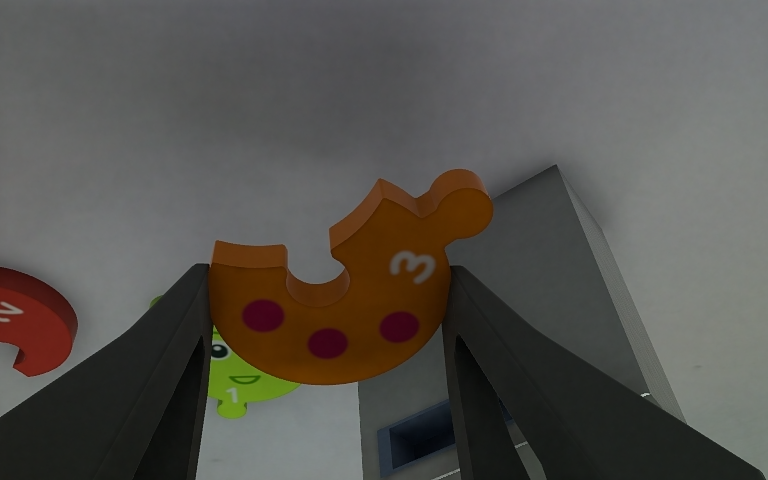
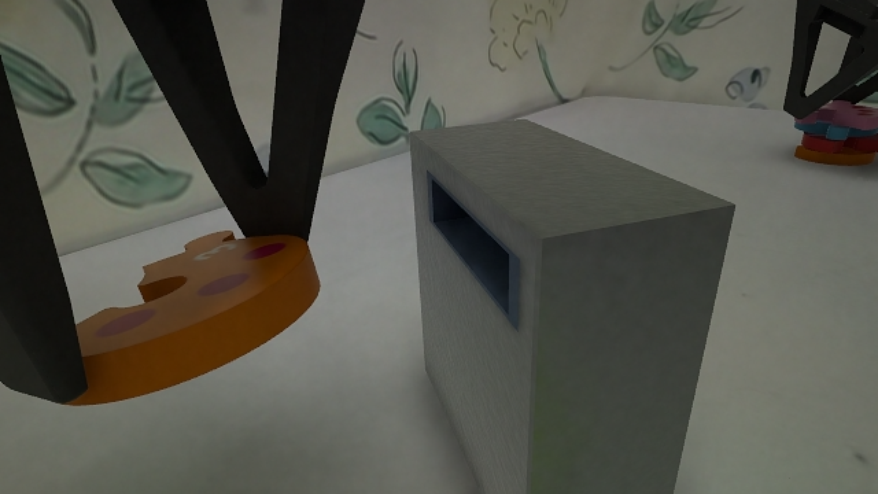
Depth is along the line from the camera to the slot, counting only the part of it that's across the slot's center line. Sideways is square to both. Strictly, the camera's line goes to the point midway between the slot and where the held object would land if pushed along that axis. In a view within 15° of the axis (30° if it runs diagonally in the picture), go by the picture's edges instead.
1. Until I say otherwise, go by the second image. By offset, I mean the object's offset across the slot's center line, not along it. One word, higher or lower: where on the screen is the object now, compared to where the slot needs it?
lower
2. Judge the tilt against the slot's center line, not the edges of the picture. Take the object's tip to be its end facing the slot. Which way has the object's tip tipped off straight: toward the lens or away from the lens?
Toward the lens, by 8°.
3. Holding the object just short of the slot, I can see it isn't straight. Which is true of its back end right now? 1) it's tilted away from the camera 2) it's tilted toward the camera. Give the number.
1
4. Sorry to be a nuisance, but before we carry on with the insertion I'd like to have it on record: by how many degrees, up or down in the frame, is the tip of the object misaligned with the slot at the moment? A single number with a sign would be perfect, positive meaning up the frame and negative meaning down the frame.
+6°
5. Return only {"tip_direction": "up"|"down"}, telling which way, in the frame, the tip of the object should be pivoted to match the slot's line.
{"tip_direction": "down"}
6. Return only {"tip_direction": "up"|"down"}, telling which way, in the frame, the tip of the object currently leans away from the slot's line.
{"tip_direction": "up"}
